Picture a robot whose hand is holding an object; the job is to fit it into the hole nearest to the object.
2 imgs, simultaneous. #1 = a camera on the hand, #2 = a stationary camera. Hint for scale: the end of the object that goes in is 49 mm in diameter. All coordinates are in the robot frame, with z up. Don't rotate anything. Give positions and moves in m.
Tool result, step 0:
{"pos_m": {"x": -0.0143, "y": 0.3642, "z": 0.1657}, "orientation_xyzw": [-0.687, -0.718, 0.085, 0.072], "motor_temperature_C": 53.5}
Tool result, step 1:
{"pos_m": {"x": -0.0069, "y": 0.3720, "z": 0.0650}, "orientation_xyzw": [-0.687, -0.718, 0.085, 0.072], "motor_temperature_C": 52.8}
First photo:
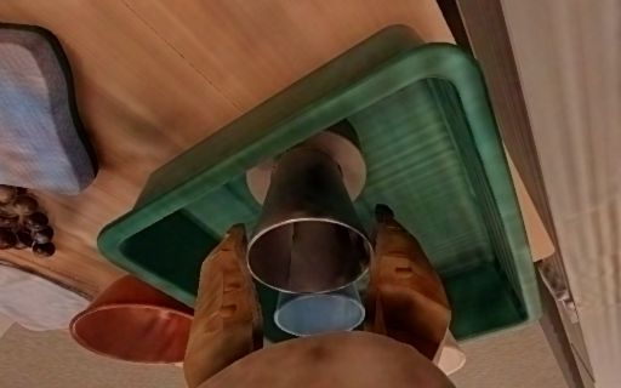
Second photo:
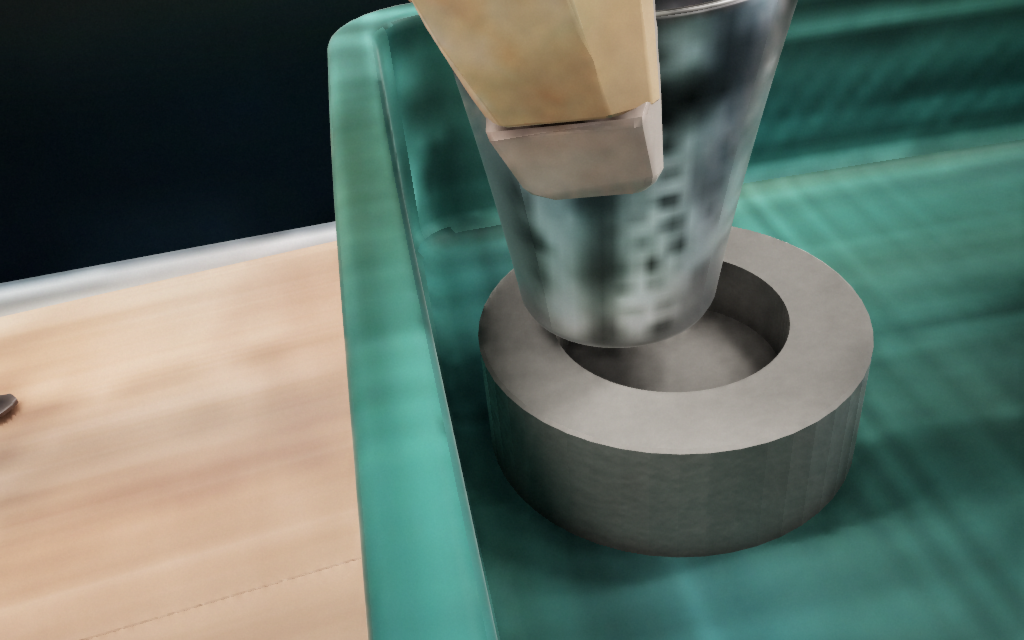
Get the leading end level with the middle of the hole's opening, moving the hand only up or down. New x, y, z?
{"x": -0.0069, "y": 0.3720, "z": 0.0604}
